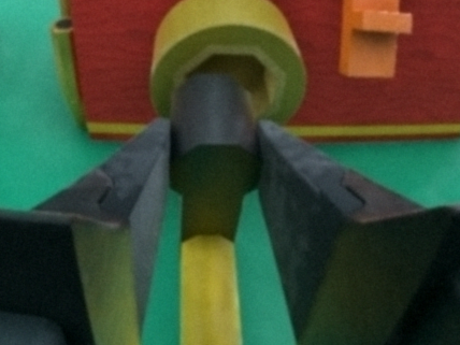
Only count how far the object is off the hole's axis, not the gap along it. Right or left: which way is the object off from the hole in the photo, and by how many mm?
Left, 6.0 mm
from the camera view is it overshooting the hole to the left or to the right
to the left
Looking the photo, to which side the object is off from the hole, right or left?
Left
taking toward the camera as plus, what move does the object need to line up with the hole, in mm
-1.8 mm
